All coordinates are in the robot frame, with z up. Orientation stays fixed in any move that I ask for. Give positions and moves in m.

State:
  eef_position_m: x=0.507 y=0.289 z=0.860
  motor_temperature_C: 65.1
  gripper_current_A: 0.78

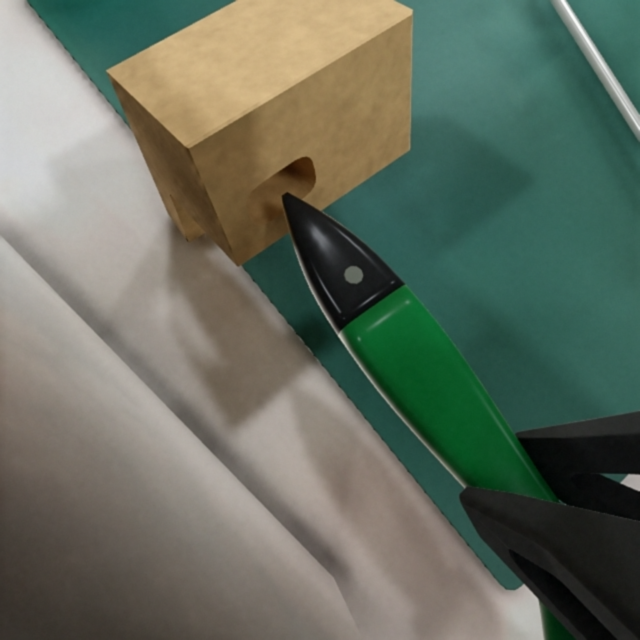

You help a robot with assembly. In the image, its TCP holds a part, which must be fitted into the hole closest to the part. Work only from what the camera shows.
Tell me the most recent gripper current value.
0.78 A

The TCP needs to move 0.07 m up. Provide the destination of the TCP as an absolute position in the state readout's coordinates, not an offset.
x=0.507 y=0.289 z=0.930
